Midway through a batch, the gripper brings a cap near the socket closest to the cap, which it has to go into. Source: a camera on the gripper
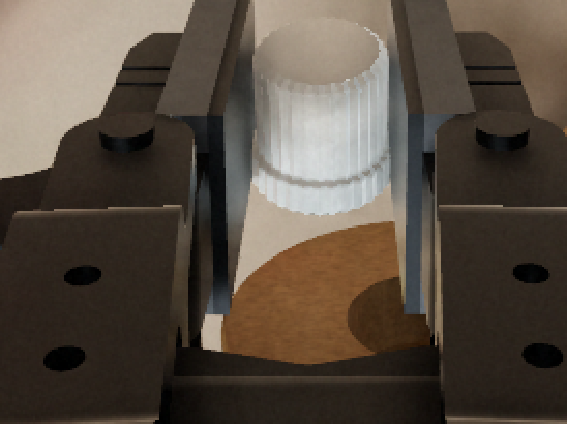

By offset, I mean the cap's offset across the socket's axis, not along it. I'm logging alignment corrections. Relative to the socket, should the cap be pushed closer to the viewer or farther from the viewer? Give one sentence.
It should be pushed farther from the viewer.

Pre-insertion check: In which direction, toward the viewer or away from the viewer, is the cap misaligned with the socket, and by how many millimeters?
Toward the viewer, 3.4 mm

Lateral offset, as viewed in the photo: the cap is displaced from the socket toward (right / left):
Left

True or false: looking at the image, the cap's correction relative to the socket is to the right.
True

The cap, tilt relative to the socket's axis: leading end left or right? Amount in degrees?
left, 1°

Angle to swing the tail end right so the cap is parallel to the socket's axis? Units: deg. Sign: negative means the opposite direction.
-1

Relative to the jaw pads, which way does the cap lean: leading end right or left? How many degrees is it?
0°

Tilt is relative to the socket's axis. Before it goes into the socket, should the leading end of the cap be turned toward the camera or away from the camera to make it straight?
toward

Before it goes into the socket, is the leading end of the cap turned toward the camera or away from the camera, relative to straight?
away

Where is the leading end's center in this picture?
(322, 170)

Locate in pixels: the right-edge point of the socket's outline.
(515, 317)

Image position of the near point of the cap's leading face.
(319, 219)

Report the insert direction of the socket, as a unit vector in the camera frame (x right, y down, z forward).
[0.01, 0.97, 0.26]

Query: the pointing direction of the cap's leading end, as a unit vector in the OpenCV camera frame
[-0.01, 0.88, 0.48]

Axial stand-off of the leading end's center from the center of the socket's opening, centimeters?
2.26 cm

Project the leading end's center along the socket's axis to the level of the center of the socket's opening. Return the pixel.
(324, 331)

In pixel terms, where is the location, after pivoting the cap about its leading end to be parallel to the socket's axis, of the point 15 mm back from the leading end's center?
(321, 56)
